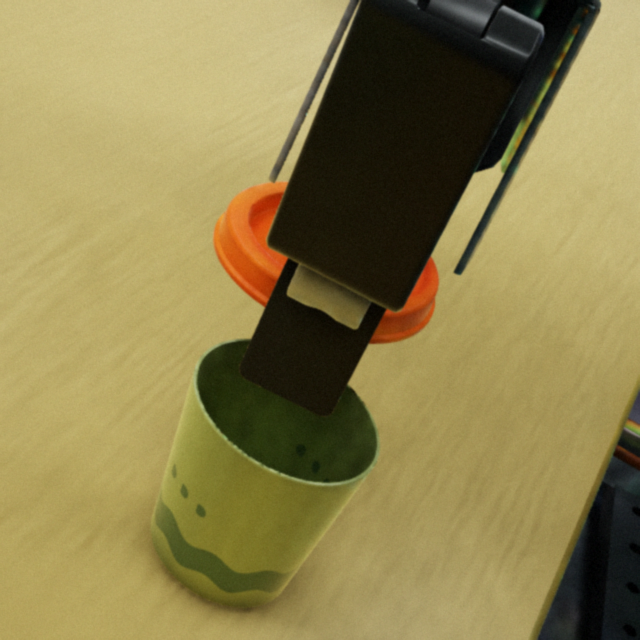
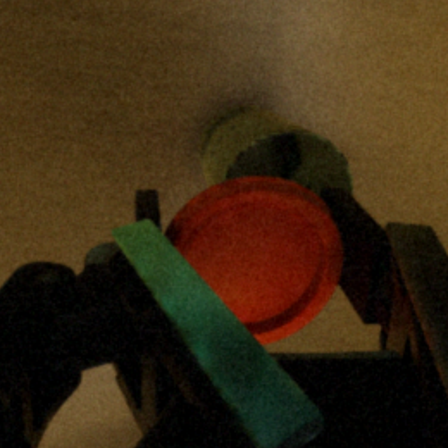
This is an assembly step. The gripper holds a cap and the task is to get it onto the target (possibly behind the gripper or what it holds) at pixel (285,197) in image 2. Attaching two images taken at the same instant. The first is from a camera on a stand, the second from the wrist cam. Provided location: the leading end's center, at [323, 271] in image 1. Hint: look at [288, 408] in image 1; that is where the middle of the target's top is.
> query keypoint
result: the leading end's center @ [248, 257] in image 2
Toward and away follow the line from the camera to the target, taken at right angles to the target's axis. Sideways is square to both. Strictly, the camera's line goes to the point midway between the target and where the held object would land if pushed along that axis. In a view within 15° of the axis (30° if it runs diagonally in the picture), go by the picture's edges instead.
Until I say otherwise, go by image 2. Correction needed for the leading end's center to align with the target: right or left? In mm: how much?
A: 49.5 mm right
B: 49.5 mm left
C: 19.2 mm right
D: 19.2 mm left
C
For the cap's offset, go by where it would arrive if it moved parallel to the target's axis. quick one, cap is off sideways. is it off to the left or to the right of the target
to the left
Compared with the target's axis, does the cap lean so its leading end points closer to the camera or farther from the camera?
closer
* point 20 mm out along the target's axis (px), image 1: [325, 341]
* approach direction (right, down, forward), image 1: [-0.40, 0.74, 0.53]
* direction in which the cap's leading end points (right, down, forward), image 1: [-0.33, 0.77, 0.54]
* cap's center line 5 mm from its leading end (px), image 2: [252, 267]
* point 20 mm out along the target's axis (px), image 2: [305, 223]
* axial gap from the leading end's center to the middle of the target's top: 24.7 mm
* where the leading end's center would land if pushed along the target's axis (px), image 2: [231, 220]
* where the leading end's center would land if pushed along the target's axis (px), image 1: [280, 352]
